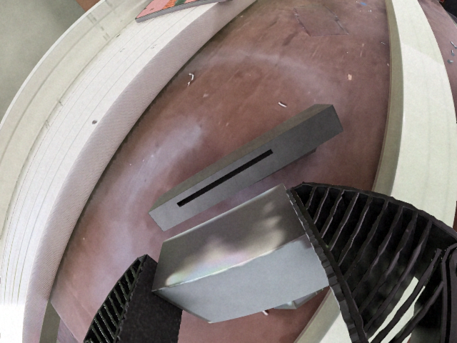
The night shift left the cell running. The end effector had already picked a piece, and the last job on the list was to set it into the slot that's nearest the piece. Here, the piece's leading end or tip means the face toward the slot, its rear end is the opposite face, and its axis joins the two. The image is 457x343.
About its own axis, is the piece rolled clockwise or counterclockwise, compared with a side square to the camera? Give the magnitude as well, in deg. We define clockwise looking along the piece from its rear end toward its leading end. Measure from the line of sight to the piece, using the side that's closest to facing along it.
counterclockwise, 36 degrees
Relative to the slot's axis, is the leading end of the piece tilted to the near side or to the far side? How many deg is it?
near side, 8 degrees
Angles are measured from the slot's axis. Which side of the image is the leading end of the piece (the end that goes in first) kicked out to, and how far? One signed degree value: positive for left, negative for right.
3°
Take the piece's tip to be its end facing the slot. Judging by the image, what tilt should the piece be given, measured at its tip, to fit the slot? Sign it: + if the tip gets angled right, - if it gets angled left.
3°
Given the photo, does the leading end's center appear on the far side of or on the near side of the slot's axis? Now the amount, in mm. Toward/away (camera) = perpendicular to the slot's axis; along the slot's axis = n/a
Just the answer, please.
far side, 5.2 mm
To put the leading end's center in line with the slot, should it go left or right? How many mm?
right, 0.1 mm
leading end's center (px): (217, 218)
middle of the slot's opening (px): (222, 180)
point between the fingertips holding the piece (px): (225, 244)
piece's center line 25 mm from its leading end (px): (215, 271)
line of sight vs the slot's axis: 21 degrees
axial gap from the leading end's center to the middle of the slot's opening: 27.6 mm
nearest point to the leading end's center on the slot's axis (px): (218, 206)
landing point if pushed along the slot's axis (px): (220, 189)
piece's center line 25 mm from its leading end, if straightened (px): (211, 263)
